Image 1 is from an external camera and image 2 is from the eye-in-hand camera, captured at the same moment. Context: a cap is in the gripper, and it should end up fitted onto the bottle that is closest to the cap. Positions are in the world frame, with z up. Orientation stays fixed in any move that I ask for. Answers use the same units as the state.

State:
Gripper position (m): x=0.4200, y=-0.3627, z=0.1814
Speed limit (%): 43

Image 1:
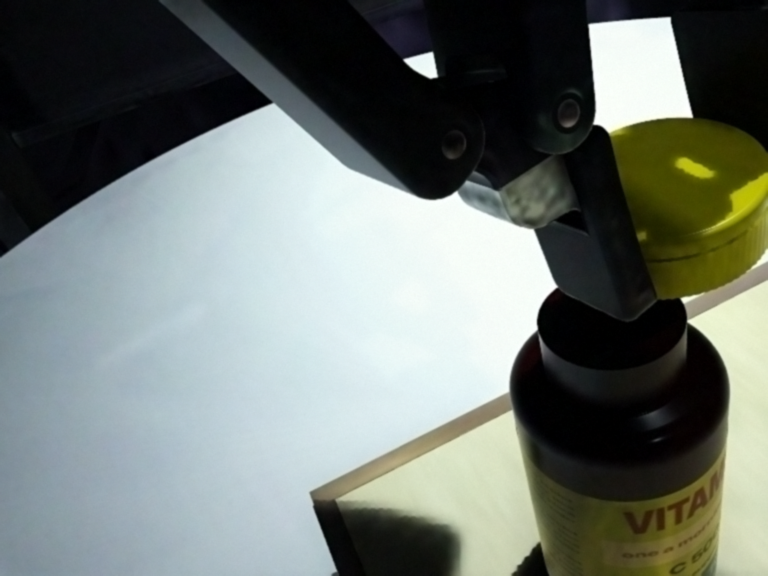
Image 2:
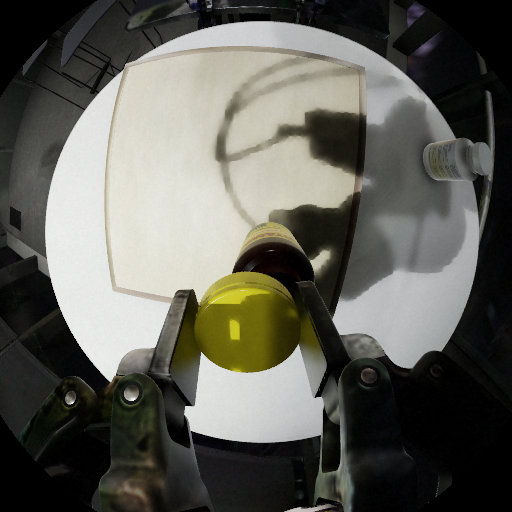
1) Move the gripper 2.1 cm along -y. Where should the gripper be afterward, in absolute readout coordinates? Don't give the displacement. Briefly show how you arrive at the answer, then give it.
Now at x=0.4200, y=-0.3627, z=0.1814
Move by x=0.0000, y=-0.0210, z=0.0000
x: 0.4200 + 0.0000 = 0.4200
y: -0.3627 - 0.0210 = -0.3837
z: 0.1814 + 0.0000 = 0.1814
Answer: x=0.4200, y=-0.3837, z=0.1814

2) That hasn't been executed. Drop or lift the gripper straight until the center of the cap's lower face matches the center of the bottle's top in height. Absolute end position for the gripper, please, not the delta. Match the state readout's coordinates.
x=0.4200, y=-0.3627, z=0.1619
